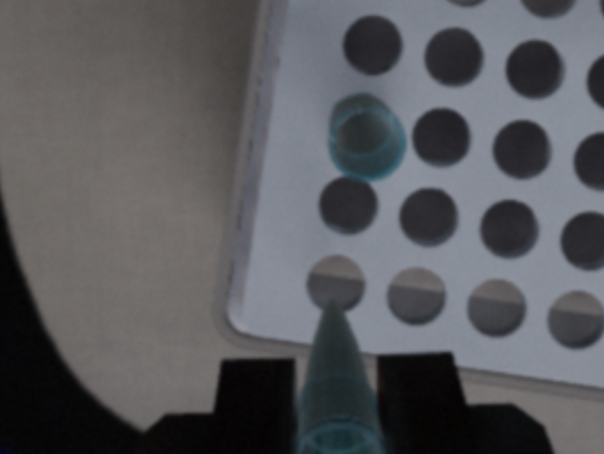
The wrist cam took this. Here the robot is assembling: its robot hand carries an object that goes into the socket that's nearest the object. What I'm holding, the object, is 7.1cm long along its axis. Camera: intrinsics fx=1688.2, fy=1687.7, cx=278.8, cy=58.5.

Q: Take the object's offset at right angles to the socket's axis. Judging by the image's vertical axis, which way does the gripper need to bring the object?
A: Up
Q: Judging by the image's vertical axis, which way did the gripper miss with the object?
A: Down
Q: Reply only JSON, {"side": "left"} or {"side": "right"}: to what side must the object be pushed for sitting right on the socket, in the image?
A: {"side": "right"}
